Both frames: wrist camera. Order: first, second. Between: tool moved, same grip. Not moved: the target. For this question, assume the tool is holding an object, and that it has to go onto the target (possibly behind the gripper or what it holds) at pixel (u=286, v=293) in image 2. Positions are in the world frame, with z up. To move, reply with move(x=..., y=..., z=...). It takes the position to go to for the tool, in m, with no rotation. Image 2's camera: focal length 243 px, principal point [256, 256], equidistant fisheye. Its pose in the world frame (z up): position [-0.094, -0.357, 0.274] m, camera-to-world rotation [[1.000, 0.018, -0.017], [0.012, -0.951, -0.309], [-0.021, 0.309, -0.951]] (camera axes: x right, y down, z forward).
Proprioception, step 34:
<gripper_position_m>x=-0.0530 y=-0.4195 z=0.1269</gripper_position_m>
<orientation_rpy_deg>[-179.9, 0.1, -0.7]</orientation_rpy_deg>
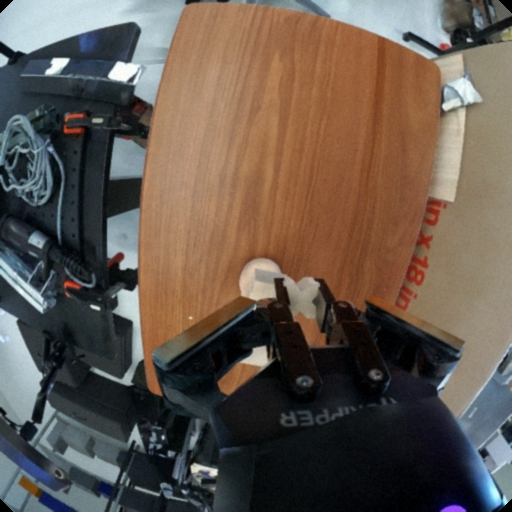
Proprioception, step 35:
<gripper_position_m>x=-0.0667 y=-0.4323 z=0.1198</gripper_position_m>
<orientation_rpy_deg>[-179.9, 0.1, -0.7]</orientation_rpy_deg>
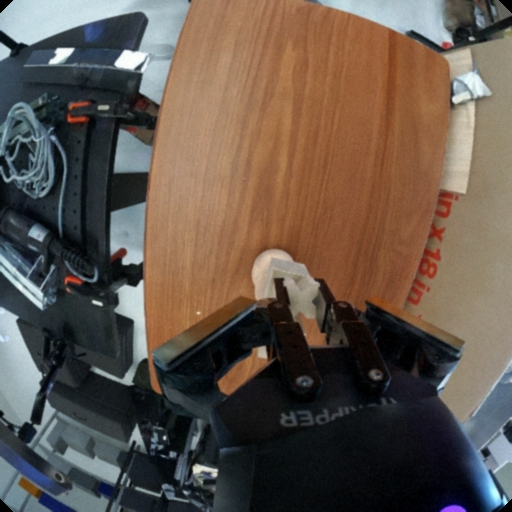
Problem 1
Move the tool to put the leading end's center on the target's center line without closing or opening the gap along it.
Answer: move(x=-0.0727, y=-0.4351, z=0.1198)
